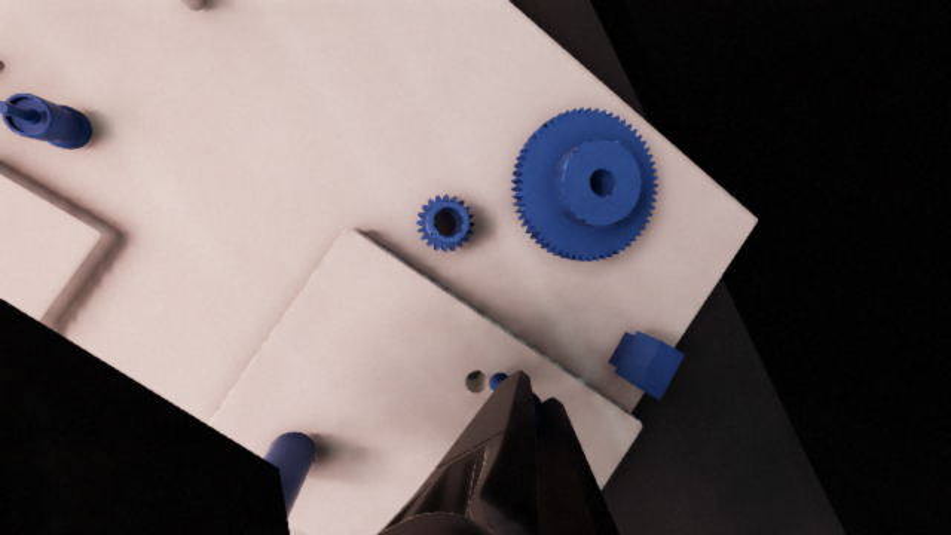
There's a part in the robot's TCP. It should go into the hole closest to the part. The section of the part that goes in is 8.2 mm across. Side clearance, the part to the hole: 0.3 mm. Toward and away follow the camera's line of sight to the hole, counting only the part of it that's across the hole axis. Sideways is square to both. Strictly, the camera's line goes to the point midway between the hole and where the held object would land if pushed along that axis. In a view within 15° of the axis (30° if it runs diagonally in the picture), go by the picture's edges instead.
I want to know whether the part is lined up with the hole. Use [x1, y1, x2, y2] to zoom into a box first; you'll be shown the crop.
[400, 310, 550, 460]
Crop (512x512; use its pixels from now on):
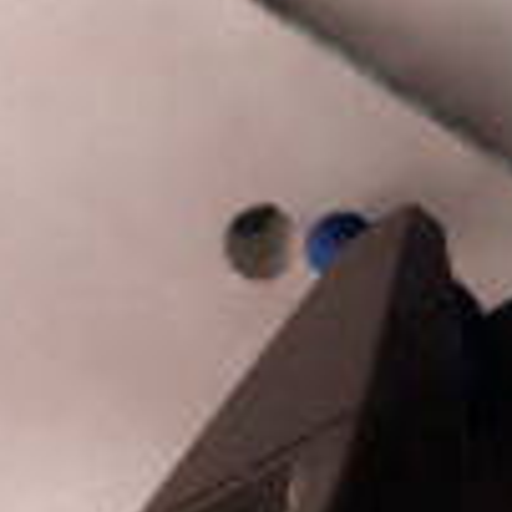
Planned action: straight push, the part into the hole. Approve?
No. Tilt the part's rear end 4.5° to the left, pivoting on its leading end. Move the part 7.7 mm to the left and 4.0 mm toward the viewer. Then slide it straight in.
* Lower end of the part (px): x=338, y=243
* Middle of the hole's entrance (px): x=263, y=243
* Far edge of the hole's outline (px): x=280, y=275
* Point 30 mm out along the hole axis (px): x=319, y=364
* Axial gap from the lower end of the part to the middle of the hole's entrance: 1.5 mm
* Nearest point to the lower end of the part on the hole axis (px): x=265, y=248
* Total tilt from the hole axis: 4.5°
